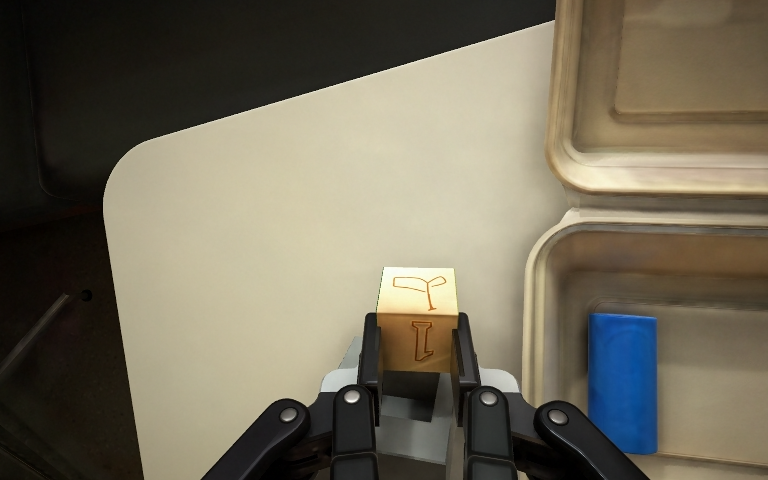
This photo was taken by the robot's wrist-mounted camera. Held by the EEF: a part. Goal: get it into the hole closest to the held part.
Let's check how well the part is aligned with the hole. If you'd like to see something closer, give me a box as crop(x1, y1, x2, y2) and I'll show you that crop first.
crop(280, 210, 520, 450)
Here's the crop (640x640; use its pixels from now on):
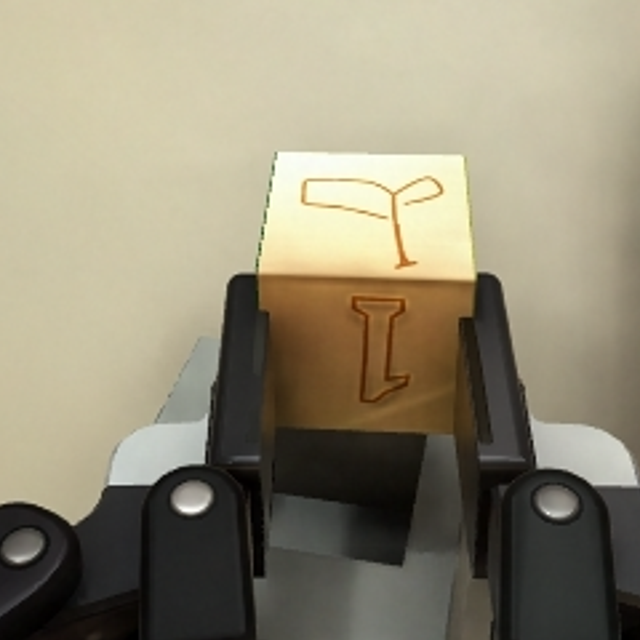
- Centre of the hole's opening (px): (322,481)
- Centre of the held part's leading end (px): (367,361)
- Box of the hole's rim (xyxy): [204, 410, 427, 567]
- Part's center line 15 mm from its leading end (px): (367,287)
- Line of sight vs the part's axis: 46°
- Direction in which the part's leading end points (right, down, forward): [0.04, 0.87, 0.50]
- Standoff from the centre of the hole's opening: 21.3 mm
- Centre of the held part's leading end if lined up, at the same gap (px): (319,372)
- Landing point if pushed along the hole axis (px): (367,469)
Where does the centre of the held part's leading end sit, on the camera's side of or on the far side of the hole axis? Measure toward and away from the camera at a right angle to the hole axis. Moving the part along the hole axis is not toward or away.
Far side
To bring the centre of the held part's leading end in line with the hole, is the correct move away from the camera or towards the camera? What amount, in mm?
3.1 mm towards
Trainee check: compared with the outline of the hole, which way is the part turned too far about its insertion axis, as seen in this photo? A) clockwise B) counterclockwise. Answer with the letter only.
B
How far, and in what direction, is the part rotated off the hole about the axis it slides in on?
8 degrees counterclockwise
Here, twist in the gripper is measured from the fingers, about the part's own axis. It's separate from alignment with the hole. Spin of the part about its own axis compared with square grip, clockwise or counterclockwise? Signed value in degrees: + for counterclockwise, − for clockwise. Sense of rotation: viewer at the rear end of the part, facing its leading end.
-3
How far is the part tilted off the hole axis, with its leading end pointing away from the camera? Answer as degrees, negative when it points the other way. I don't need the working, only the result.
8
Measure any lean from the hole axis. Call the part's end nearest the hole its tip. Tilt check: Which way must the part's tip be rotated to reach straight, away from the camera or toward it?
The tip must be rotated 8° toward the camera.
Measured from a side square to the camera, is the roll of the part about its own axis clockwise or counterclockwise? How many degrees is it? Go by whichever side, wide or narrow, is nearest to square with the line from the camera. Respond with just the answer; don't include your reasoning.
2° clockwise
